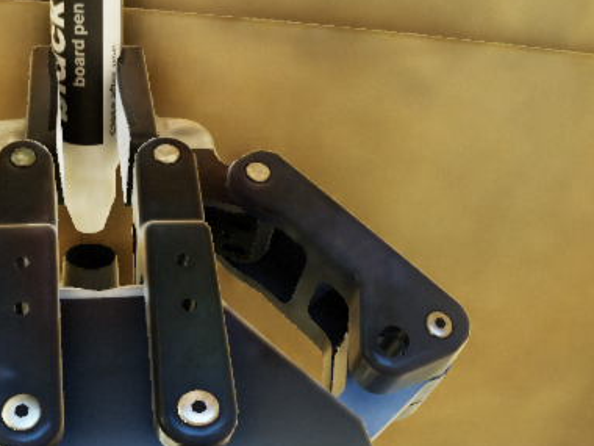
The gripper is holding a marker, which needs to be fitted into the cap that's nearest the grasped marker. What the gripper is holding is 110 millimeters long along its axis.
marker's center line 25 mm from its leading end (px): [88, 144]

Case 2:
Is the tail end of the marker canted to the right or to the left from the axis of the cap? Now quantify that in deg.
1 deg left
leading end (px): [89, 225]
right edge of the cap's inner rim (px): [115, 256]
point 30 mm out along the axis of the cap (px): [90, 161]
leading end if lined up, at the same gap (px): [90, 222]

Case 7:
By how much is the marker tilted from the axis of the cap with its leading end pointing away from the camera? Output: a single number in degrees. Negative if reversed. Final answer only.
3

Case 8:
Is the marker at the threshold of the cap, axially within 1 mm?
no
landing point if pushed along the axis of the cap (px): [89, 260]
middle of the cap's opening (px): [90, 256]
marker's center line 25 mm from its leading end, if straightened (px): [90, 142]

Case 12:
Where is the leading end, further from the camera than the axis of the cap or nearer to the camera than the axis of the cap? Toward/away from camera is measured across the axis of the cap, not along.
nearer

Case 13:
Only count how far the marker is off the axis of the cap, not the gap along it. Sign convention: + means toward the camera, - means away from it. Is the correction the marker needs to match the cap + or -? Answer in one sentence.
The correction is -.
